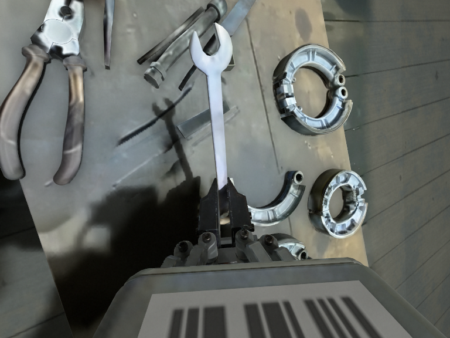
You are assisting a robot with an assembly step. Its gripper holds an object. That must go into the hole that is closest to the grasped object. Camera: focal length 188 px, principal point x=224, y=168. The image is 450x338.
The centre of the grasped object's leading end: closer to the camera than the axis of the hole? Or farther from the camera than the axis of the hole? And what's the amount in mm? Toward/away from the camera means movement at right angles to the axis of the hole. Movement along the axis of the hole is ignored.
1.6 mm farther
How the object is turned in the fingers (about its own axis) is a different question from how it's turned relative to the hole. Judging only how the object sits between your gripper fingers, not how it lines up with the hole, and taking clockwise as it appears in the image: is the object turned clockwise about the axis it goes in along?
No
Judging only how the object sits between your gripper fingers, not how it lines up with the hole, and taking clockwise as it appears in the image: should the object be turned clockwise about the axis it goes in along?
Yes
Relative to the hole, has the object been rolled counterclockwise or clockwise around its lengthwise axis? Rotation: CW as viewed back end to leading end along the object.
counterclockwise
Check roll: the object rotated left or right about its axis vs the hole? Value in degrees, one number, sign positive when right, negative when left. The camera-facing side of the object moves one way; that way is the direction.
18
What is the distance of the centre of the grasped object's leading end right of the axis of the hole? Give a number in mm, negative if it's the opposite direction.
0.0
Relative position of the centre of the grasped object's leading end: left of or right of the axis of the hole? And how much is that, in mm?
0.0 mm
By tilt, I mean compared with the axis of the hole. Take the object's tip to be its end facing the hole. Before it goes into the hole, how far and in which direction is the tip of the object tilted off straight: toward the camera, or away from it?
9° away from the camera
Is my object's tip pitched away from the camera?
Yes.
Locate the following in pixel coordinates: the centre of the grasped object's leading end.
x=224, y=221
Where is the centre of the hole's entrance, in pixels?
x=226, y=244
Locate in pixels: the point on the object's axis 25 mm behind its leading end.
x=223, y=202
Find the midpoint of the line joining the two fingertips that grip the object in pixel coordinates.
x=221, y=178
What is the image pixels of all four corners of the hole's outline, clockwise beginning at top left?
x=216, y=241, x=236, y=239, x=237, y=247, x=216, y=248
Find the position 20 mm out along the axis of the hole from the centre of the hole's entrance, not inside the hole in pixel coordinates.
x=225, y=228
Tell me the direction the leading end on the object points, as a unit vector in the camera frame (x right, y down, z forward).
[0.05, 0.84, 0.54]
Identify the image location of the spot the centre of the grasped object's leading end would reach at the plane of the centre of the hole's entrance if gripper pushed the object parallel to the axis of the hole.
x=226, y=242
